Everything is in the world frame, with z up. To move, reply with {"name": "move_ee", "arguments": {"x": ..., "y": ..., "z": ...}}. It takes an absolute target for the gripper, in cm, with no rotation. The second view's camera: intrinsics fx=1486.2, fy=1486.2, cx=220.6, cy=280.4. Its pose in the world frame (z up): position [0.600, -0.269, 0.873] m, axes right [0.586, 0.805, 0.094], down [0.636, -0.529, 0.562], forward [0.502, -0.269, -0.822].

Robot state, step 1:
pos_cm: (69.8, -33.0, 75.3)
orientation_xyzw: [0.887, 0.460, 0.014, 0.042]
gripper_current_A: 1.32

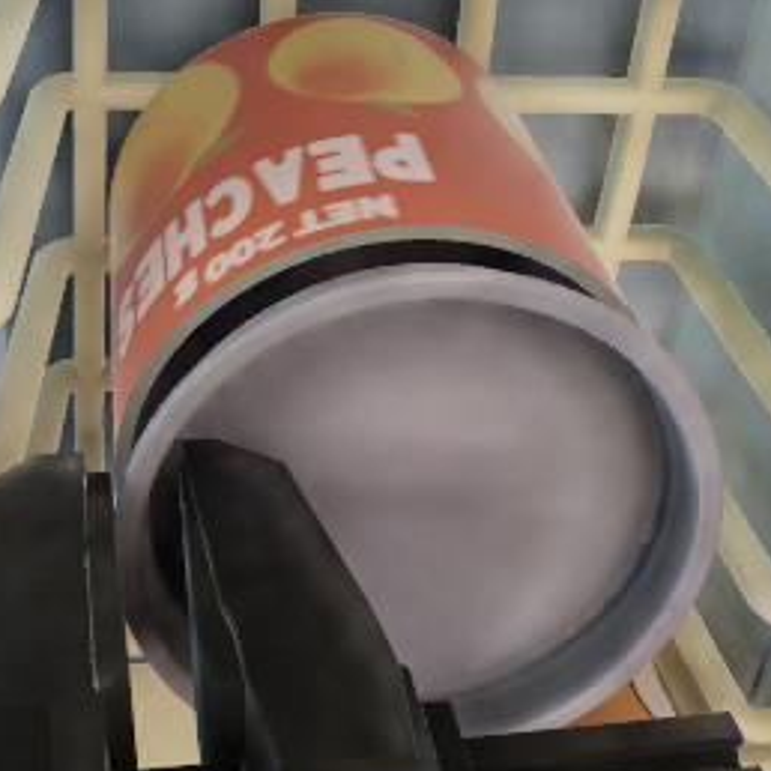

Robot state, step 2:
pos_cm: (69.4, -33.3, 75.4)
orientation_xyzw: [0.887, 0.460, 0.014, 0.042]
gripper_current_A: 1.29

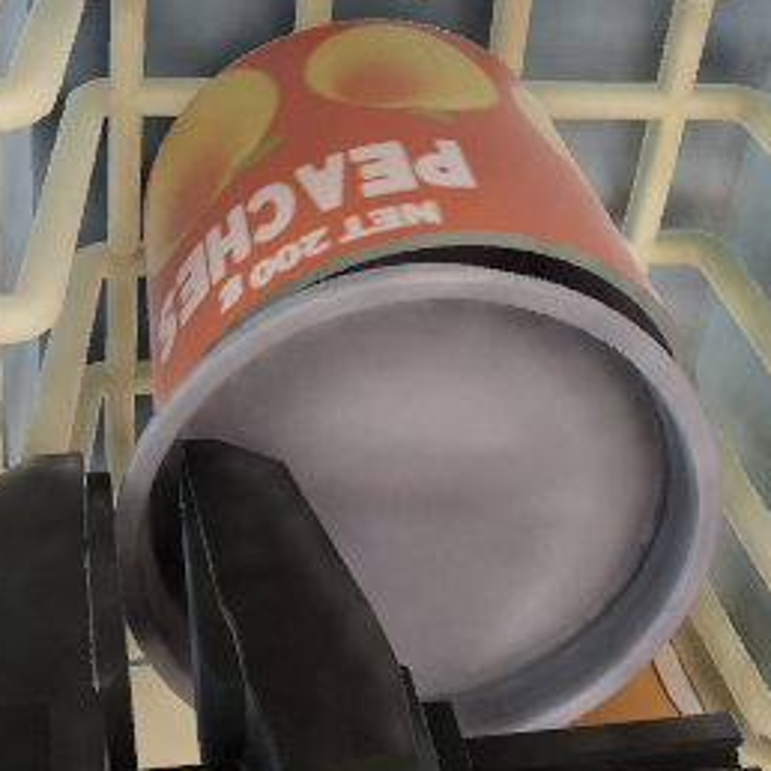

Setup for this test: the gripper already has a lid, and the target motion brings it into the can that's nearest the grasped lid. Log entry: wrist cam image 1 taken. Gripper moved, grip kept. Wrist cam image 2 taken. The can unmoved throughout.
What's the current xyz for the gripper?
(69.4, -33.3, 75.4)
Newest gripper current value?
1.29 A
